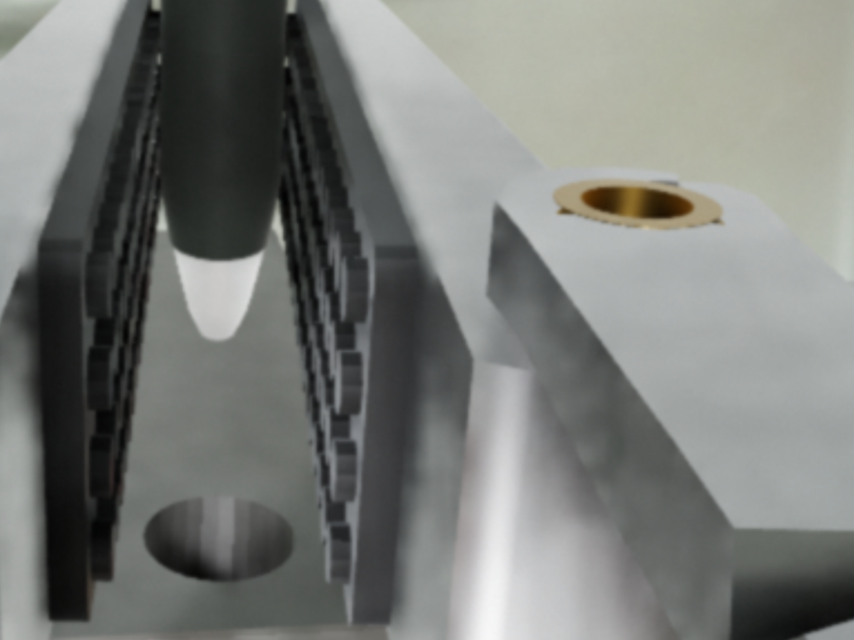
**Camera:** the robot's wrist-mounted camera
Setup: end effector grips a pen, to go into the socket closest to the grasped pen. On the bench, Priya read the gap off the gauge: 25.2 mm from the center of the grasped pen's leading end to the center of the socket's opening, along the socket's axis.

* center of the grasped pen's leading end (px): (217,333)
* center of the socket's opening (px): (219,536)
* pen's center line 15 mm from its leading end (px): (220,192)
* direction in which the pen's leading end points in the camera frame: [-0.02, 0.87, 0.49]
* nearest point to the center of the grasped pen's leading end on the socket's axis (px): (227,325)
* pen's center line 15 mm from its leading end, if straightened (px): (222,189)
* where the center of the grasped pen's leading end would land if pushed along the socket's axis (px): (209,545)
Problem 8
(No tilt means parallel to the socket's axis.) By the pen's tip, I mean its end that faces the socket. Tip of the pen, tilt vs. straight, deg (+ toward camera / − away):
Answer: -2.7°
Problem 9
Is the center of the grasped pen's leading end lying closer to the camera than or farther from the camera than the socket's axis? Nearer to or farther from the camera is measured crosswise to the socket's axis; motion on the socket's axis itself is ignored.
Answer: closer
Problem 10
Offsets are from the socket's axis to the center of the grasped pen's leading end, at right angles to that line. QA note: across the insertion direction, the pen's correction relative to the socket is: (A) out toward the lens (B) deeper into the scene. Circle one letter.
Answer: B
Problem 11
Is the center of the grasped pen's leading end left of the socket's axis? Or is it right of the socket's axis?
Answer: left
